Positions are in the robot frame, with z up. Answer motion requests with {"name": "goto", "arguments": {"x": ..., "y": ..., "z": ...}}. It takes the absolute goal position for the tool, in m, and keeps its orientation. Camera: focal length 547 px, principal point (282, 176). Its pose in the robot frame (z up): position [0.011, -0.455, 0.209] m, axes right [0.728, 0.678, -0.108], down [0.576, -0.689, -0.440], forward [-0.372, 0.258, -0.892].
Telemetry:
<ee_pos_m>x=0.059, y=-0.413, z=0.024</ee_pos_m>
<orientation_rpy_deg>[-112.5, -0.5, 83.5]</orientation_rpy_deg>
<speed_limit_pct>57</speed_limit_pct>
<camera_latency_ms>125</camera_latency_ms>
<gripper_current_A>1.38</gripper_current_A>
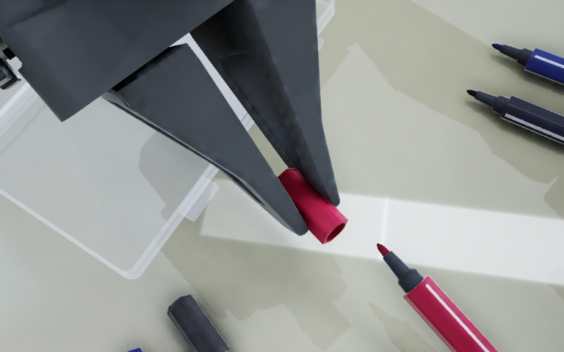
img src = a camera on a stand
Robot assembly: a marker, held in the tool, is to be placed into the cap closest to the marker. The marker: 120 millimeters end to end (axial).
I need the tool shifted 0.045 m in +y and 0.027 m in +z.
{"name": "goto", "arguments": {"x": 0.059, "y": -0.368, "z": 0.051}}
